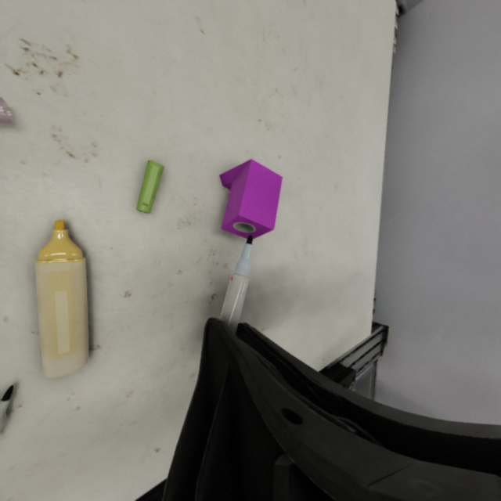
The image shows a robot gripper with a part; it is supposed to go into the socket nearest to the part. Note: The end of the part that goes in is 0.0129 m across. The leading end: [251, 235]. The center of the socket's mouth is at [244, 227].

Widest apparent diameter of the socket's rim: 20 px
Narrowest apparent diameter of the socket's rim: 8 px
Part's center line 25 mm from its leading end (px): [242, 267]
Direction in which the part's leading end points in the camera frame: [0.24, -0.95, 0.21]
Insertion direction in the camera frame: [0.18, -0.94, 0.30]
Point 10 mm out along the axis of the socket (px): [241, 239]
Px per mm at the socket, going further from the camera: 0.5
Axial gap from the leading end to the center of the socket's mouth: 9 mm
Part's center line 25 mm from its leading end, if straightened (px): [244, 267]
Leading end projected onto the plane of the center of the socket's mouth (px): [253, 224]
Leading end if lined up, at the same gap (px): [242, 237]
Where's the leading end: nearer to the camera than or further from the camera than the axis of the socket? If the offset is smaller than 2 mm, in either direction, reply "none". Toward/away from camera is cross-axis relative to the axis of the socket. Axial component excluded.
Nearer
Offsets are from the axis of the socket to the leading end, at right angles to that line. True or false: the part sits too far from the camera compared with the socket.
False
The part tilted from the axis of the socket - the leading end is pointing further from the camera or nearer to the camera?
Nearer
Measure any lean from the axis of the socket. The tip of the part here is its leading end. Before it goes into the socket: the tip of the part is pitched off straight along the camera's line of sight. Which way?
Toward the lens
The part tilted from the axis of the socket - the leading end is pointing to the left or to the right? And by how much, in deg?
3 deg right
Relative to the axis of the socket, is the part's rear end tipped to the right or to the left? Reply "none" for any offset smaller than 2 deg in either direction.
Left
